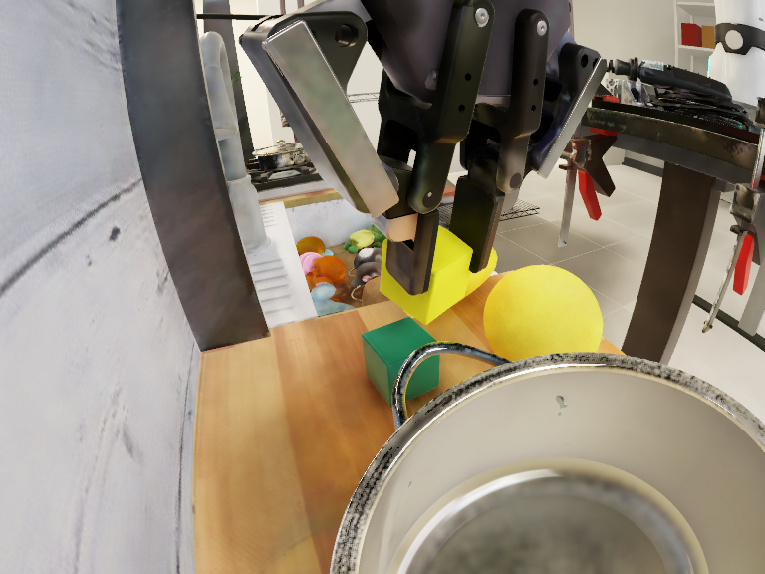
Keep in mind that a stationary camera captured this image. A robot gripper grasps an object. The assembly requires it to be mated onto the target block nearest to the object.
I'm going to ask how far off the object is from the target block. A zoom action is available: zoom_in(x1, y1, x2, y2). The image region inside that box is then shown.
zoom_in(300, 230, 520, 450)
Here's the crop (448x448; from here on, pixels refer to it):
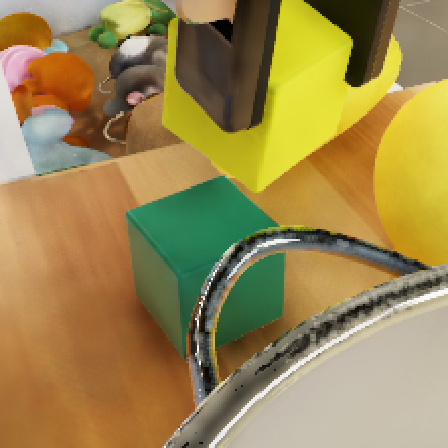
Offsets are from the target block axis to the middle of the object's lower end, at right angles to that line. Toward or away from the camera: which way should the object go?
Toward the camera
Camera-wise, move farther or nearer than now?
Nearer
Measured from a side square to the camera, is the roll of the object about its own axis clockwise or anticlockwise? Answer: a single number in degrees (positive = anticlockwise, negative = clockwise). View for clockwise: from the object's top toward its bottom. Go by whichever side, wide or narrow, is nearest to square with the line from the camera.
-35
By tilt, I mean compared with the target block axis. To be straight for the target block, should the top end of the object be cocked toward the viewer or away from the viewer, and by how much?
Away from the viewer, 12°
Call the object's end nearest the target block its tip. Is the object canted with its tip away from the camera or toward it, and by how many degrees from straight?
Tip away from the camera, 12°
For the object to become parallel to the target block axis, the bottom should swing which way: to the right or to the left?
right
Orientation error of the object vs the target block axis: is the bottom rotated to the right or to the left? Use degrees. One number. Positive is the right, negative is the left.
-7
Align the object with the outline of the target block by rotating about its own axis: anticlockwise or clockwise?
clockwise
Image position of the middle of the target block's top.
(203, 220)
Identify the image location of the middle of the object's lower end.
(249, 130)
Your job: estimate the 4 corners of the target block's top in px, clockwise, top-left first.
(122, 209), (224, 172), (289, 230), (179, 276)
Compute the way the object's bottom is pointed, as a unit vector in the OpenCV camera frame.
[-0.06, 0.75, 0.66]
